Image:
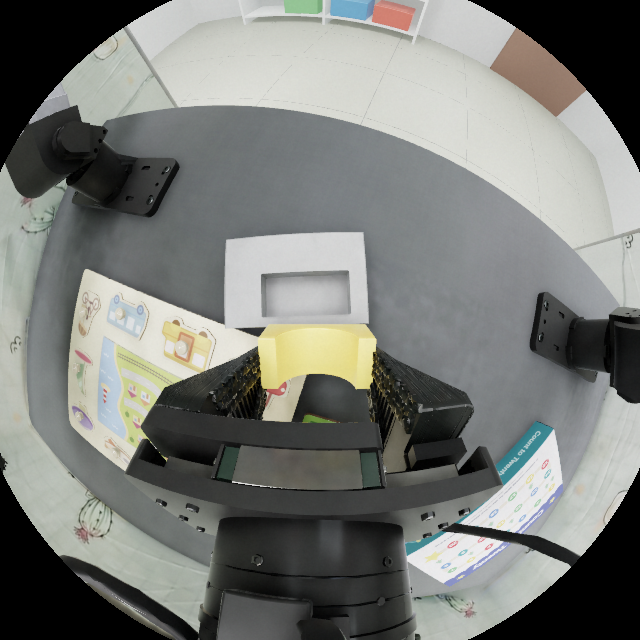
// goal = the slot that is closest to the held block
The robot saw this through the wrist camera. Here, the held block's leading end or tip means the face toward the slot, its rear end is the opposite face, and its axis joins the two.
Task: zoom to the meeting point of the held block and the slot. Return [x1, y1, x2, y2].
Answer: [220, 250, 440, 470]
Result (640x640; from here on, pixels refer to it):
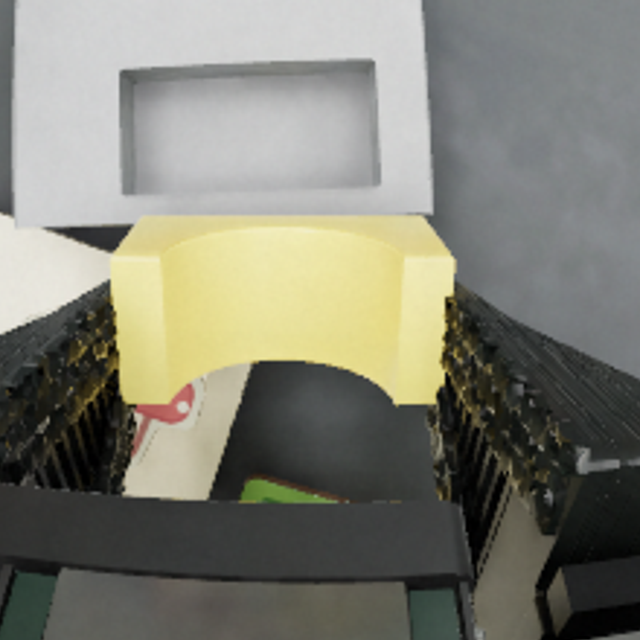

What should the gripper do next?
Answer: Tilt the held block's rear end 15° toward the top of the picture, pivoting on its leading end. Twist it 2° anticlockwise, as seen from its rear end. Shift the held block 0.77 cm to the left and 3.36 cm toward the top of the picture. Then push it straight in.

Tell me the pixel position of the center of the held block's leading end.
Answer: (282, 281)

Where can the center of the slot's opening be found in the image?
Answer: (248, 126)

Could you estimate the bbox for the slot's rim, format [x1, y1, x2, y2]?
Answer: [119, 58, 381, 196]

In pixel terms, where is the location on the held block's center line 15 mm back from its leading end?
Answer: (282, 308)

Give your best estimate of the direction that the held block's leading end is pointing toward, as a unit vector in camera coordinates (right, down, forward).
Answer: [-0.01, -0.23, 0.97]

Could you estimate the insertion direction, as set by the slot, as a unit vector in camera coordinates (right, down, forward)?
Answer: [-0.01, 0.02, 1.00]

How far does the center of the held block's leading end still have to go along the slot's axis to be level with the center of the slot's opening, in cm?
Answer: Hard to tell from nearly end-on: probably 0.50 to 2.20 cm. A look from the side would help.

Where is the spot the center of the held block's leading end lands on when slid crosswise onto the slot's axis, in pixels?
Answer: (245, 120)

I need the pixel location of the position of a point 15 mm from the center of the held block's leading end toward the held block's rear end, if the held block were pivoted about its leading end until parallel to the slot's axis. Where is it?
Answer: (281, 288)

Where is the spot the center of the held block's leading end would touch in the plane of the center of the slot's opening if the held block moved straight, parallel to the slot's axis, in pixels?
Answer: (282, 277)
